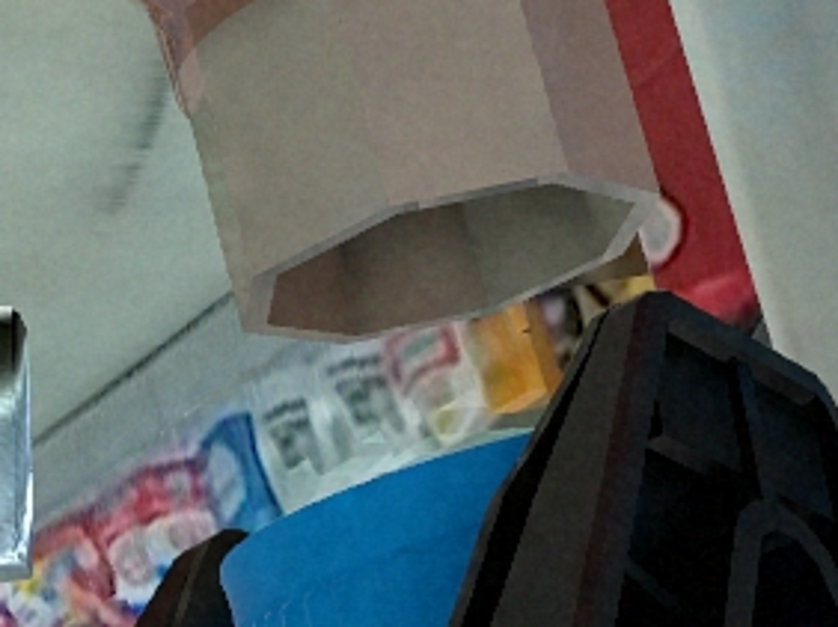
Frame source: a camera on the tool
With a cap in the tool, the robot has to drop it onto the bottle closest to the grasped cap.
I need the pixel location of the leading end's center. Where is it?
[507, 504]
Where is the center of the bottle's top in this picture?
[447, 265]
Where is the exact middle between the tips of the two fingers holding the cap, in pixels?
[505, 504]
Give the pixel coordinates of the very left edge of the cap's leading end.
[223, 579]
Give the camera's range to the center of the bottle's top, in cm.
12.8 cm
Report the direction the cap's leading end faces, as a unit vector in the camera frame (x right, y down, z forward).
[-0.24, -0.95, 0.20]
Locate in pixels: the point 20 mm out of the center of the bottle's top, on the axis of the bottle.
[536, 594]
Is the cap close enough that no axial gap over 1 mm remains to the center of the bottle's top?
no
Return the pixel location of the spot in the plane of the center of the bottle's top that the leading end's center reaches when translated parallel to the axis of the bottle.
[432, 225]
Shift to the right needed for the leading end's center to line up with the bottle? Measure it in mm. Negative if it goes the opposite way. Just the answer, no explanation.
0
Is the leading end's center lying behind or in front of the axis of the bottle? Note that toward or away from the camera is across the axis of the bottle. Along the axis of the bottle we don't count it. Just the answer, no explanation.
in front
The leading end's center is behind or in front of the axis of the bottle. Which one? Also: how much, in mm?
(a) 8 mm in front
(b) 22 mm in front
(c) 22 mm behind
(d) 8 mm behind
a
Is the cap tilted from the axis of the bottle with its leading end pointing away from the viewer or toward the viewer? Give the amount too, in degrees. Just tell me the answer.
0°
